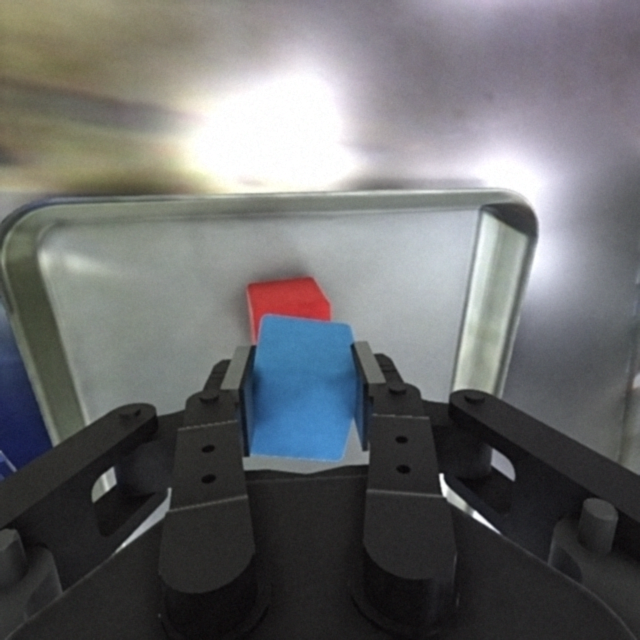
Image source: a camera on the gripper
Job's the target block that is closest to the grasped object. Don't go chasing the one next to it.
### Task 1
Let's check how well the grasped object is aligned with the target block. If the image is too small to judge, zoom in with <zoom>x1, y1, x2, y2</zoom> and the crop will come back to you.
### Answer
<zoom>120, 190, 410, 480</zoom>
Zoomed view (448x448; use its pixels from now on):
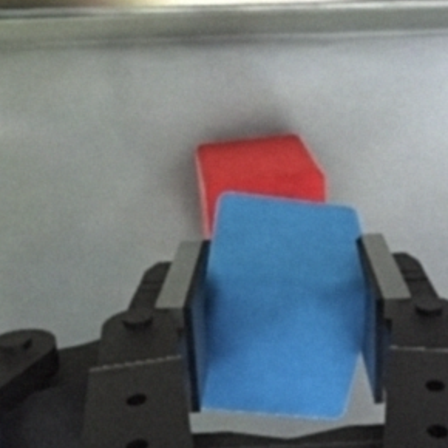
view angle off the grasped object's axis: 33.1°

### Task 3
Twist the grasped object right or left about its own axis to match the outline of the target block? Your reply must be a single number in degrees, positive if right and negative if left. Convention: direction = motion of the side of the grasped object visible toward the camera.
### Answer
-10.6

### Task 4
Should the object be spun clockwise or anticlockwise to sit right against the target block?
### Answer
anticlockwise
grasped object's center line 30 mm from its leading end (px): (280, 336)
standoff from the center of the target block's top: 31 mm
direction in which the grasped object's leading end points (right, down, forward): [-0.05, -0.47, 0.88]

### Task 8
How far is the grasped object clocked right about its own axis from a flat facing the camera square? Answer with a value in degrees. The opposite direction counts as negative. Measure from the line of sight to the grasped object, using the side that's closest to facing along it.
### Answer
9.6
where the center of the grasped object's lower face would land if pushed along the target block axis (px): (258, 207)

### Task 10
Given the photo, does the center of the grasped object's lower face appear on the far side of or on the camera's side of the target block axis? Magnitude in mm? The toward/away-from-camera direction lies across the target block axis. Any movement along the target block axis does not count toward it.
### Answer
camera's side, 12 mm
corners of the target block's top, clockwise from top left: (207, 189), (325, 175), (327, 285), (218, 302)

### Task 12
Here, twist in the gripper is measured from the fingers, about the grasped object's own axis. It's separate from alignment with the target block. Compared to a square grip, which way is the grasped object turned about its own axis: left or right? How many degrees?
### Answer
right, 10.2°
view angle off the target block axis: 31.3°
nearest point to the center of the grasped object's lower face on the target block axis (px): (292, 296)
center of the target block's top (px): (270, 240)
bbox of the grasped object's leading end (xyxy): [205, 187, 357, 325]

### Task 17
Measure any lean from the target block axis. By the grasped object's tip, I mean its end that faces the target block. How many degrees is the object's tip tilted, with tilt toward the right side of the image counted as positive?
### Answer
10.6°
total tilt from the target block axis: 10.7°
